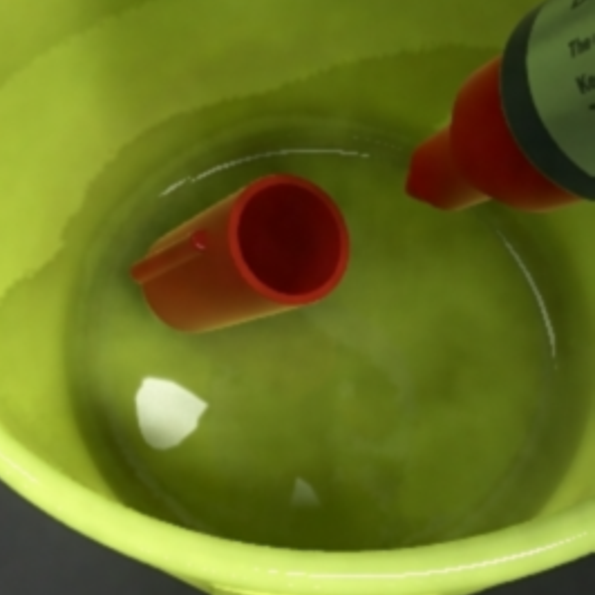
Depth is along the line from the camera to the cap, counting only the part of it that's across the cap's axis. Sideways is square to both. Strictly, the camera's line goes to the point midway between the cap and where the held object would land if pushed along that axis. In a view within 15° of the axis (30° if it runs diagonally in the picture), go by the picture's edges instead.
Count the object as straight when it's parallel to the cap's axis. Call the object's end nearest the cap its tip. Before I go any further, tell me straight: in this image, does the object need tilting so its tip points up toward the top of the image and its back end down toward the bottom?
Yes

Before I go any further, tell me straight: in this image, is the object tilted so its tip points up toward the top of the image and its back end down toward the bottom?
No

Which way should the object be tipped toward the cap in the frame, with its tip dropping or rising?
rising

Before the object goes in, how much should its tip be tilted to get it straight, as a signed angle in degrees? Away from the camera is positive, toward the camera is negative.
-3°

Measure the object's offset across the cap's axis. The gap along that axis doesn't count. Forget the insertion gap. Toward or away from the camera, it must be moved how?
Away from the camera

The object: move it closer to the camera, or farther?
Farther

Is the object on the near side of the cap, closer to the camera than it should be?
Yes
